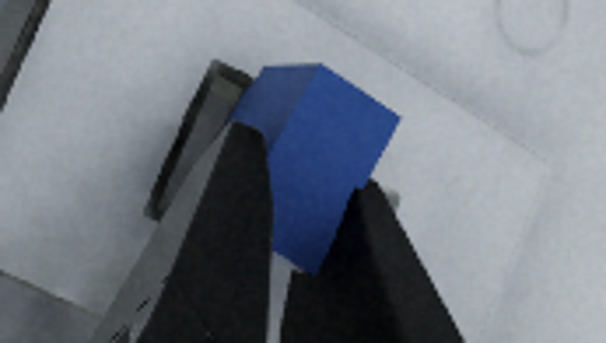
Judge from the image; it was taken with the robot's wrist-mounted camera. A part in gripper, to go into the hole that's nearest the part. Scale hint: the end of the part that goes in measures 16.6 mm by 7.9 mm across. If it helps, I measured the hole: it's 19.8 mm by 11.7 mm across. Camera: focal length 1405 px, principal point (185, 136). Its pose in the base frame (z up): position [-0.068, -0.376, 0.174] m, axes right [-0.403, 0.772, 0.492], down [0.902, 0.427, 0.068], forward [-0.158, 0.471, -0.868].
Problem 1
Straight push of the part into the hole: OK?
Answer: Not yet. Swing the part's rear end 11 degrees farther from the camera, pivoting on its leading end. Turn it 5 degrees counterclockwise, as seen from its rear end. Then slide it straight in.
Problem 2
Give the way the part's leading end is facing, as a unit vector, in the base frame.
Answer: [-0.05, 0.19, -0.98]
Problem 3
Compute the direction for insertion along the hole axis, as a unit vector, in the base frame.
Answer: [0.00, 0.00, -1.00]
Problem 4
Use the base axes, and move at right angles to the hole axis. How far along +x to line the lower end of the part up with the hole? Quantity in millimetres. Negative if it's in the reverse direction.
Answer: 0.3
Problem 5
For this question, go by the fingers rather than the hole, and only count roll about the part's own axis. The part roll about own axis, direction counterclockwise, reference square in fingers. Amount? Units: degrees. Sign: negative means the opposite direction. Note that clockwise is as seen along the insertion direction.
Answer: -8
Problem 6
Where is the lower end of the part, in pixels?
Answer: (236, 158)
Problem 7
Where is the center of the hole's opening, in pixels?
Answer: (221, 158)
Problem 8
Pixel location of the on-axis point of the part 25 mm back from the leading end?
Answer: (314, 169)
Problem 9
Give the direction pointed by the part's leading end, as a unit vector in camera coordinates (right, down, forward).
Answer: [-0.32, -0.03, 0.95]
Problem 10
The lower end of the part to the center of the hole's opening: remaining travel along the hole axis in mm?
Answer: 3.6 mm
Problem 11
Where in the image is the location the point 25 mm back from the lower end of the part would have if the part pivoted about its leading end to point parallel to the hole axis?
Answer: (350, 176)
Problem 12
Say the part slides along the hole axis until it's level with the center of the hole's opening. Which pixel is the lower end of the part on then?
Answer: (222, 156)
